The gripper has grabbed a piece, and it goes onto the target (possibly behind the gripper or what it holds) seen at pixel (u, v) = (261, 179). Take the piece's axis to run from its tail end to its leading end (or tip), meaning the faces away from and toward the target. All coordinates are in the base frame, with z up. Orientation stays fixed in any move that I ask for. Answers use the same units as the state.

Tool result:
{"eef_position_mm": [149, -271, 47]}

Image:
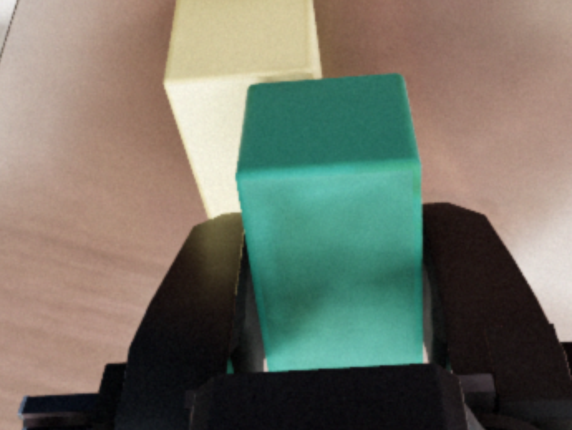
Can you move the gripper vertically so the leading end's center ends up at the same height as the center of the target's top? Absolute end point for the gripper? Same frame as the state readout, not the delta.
[149, -271, 38]
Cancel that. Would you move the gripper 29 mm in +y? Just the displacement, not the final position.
[0, 29, 0]
